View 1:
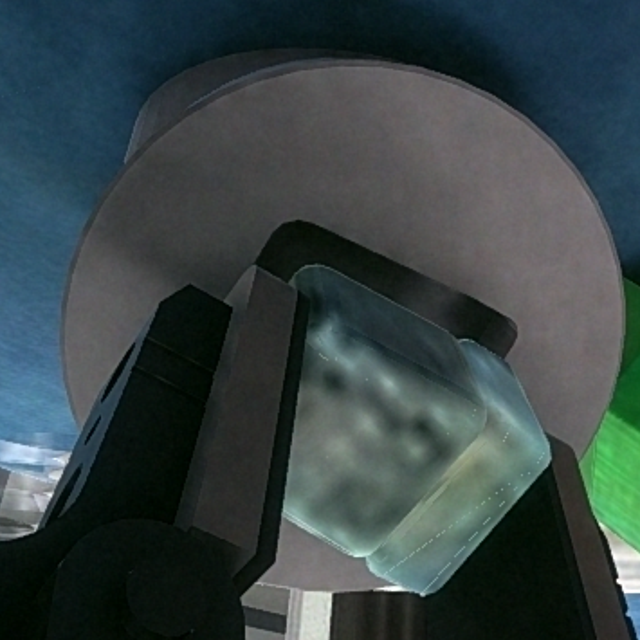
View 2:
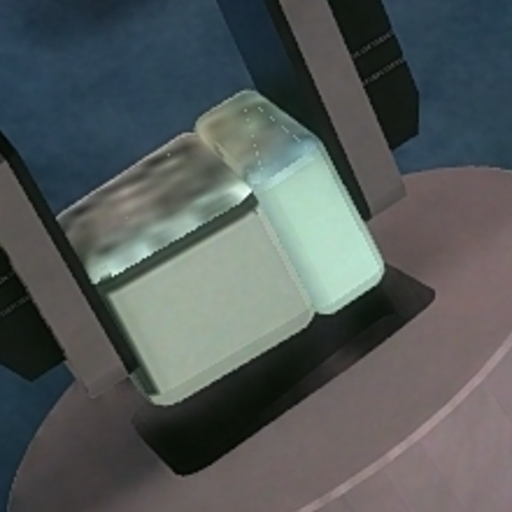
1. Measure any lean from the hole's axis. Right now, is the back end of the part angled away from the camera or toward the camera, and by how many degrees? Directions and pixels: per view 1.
Away from the camera, 6 degrees
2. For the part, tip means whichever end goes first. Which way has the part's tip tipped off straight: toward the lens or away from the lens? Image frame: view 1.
Toward the lens, by 6°.
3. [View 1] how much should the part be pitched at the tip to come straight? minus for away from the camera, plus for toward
-6°
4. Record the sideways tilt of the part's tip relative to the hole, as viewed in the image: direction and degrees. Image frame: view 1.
Right, 2°
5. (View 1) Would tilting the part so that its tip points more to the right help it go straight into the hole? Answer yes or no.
no
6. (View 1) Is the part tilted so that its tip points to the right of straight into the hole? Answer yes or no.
yes
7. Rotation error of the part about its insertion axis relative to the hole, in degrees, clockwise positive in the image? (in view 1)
+4
